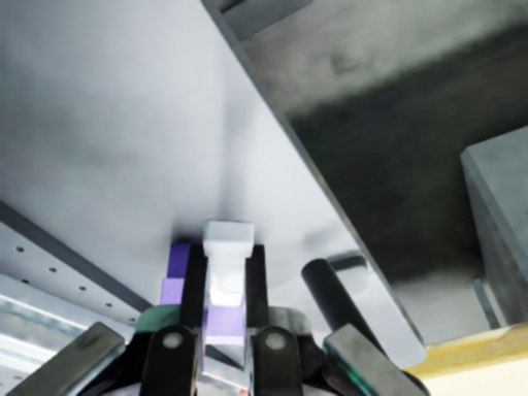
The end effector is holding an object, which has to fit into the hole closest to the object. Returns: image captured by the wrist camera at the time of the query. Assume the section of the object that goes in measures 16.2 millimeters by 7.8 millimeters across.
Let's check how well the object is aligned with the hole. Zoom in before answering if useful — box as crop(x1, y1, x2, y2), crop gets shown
crop(180, 230, 290, 340)
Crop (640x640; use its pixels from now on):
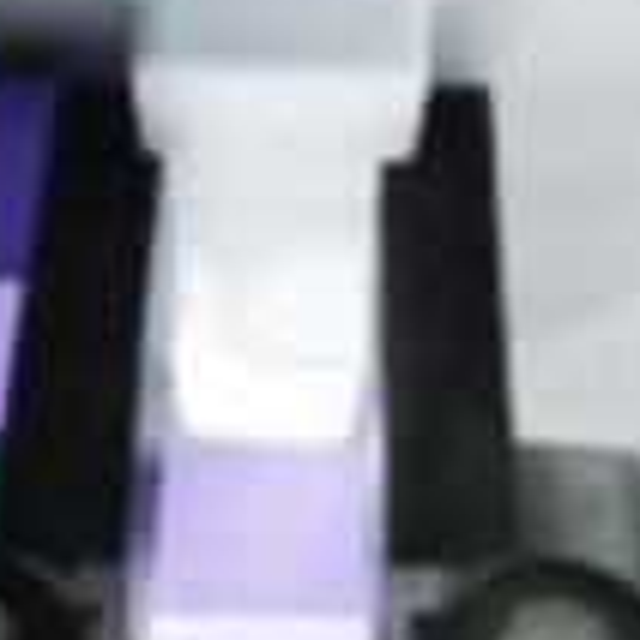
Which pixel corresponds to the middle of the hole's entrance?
[245, 393]
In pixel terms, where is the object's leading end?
[270, 396]
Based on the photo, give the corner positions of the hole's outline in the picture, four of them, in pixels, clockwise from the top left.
[157, 346], [336, 351], [334, 439], [152, 435]
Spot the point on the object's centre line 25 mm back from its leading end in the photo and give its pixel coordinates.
[274, 349]
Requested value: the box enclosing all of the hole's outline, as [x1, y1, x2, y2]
[152, 346, 336, 439]
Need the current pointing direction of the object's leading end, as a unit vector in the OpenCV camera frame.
[-0.09, 0.37, 0.92]
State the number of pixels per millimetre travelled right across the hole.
10.4
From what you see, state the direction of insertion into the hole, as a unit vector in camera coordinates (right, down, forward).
[-0.11, 0.51, 0.85]
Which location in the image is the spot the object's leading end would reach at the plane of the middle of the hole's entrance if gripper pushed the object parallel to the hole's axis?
[270, 398]
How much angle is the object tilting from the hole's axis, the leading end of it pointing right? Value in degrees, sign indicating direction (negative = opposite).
1
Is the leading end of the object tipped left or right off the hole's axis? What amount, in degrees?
1 deg right
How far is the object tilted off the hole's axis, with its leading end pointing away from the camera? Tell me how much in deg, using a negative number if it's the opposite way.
9
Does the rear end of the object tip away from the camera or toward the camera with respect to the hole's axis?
toward
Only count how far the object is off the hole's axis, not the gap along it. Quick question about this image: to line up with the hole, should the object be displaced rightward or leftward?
It should be displaced leftward.
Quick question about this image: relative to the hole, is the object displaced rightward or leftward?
It's displaced rightward.
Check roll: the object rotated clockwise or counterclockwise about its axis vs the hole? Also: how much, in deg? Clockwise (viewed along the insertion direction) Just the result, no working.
0 deg
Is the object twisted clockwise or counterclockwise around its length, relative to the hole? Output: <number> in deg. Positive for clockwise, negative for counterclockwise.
0
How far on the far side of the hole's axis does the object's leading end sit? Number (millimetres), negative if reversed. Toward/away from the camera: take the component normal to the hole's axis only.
-0.3
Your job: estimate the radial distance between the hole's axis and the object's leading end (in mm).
2.4
